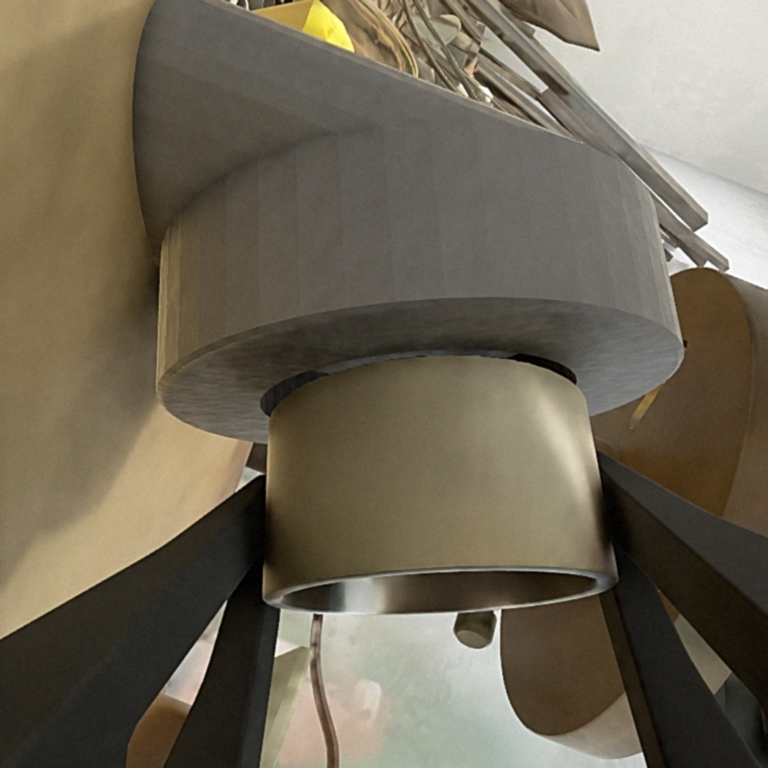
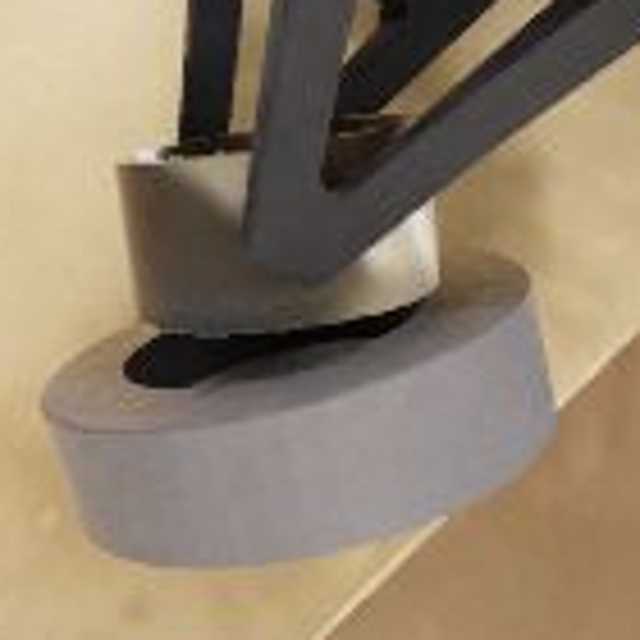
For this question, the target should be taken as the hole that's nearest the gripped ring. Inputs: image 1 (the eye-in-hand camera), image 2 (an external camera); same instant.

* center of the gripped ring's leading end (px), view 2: (282, 297)
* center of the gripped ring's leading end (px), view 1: (426, 425)
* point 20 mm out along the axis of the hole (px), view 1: (425, 509)

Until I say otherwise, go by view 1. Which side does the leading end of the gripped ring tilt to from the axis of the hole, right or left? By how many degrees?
right, 1°

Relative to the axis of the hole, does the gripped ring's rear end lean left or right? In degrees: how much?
left, 1°
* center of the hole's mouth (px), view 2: (269, 328)
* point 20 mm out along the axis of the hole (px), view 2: (242, 227)
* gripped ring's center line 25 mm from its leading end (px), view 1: (436, 568)
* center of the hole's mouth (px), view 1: (417, 401)

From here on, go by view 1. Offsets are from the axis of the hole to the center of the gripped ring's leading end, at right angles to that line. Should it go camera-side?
No.

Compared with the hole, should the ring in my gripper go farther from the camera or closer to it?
It should go farther from the camera.
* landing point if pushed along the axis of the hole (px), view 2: (289, 324)

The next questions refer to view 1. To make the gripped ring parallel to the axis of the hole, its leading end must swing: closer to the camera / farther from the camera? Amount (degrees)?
closer, 9°
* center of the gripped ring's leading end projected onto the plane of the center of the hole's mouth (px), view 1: (423, 396)
